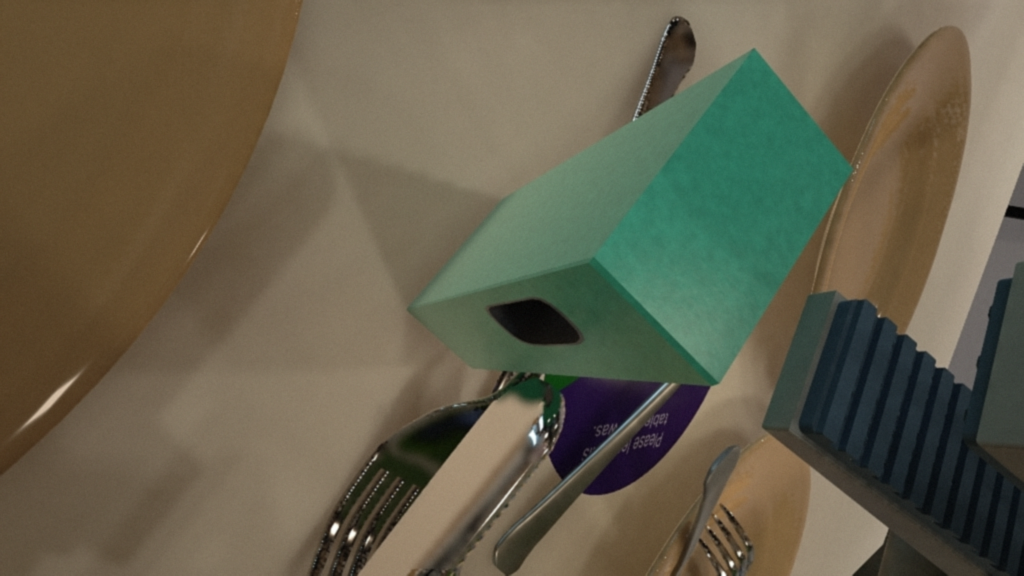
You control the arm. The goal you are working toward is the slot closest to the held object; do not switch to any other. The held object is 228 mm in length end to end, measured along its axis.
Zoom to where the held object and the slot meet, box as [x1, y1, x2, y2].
[410, 196, 790, 576]
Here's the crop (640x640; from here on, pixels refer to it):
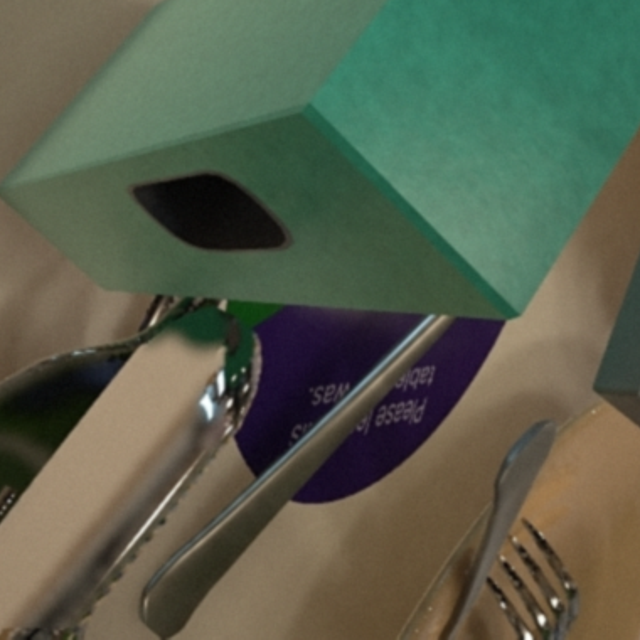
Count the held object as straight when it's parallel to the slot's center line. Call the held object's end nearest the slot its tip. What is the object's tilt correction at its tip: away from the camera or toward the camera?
The tip needs 8.8° away from the camera.
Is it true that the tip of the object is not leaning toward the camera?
No
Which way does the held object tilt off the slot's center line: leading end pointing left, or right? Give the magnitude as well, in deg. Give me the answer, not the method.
2.1° right
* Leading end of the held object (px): (237, 321)
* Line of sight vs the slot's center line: 72.6°
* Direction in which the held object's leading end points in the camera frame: [0.64, -0.75, 0.17]
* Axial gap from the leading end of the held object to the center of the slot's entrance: 5.9 mm
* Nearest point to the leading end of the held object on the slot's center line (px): (165, 266)
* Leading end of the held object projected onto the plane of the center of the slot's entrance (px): (275, 268)
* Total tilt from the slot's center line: 9.0°
